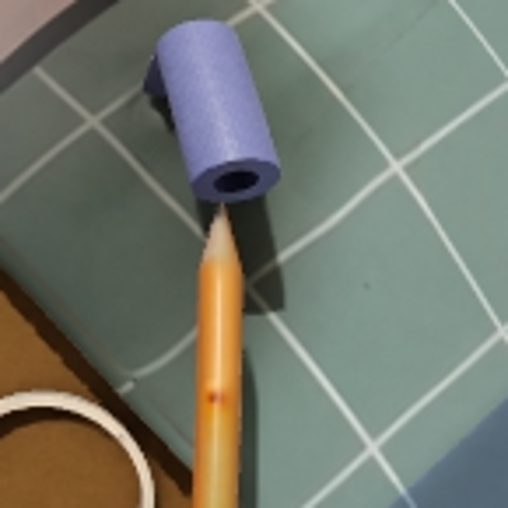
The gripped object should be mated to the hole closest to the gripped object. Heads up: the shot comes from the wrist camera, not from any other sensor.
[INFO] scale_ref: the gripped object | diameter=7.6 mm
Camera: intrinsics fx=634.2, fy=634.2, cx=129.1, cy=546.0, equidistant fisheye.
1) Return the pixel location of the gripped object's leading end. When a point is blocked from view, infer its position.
[220, 200]

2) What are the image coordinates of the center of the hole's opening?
[236, 181]

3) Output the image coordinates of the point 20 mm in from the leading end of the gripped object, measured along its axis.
[220, 302]

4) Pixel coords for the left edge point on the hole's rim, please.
[213, 186]

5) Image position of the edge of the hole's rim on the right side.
[259, 177]

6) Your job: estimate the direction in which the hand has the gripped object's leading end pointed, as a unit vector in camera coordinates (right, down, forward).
[0.04, -1.00, -0.09]

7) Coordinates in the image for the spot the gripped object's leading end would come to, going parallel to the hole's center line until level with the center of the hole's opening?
[214, 176]

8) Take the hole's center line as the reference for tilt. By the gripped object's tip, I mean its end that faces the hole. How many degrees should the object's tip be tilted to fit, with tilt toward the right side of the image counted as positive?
-11.8°

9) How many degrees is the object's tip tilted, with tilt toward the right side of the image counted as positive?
11.8°

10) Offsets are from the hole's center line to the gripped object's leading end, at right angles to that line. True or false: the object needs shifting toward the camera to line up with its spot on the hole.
False

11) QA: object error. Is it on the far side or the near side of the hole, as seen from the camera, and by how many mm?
Near side, 4 mm

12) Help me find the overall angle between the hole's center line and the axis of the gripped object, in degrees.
11.8

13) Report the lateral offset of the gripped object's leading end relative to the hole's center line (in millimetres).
5
